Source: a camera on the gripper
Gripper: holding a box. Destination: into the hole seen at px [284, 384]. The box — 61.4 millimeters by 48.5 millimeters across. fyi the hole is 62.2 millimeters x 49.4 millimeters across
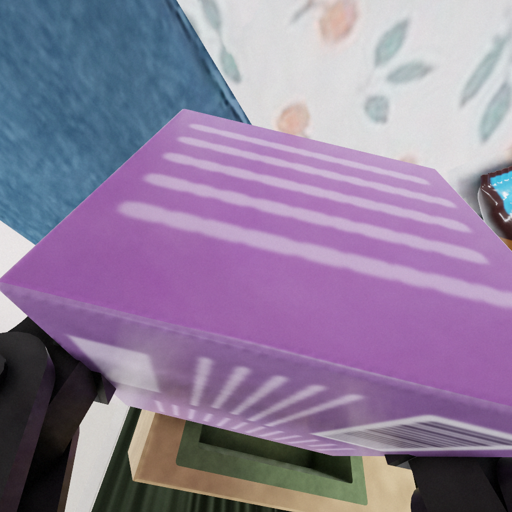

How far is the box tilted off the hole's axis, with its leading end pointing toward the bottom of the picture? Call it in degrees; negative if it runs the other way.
11

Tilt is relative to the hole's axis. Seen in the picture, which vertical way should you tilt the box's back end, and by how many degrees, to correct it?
Down, 11°

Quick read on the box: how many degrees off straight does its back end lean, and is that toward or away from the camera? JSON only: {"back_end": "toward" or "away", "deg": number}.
{"back_end": "toward", "deg": 11}

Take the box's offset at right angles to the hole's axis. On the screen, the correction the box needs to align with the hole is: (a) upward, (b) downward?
(b) downward

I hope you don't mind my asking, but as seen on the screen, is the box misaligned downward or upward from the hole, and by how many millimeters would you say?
Upward, 16 mm

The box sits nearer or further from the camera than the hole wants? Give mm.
Nearer, 24 mm.

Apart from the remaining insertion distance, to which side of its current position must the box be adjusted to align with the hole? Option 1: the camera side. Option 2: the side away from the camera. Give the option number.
2

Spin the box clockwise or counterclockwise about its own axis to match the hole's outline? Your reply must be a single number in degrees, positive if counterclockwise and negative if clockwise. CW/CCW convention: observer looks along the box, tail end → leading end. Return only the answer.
0
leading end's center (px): (241, 342)
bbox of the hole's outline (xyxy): [197, 303, 353, 484]
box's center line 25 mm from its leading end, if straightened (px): (277, 326)
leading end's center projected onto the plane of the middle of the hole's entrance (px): (225, 349)
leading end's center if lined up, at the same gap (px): (308, 382)
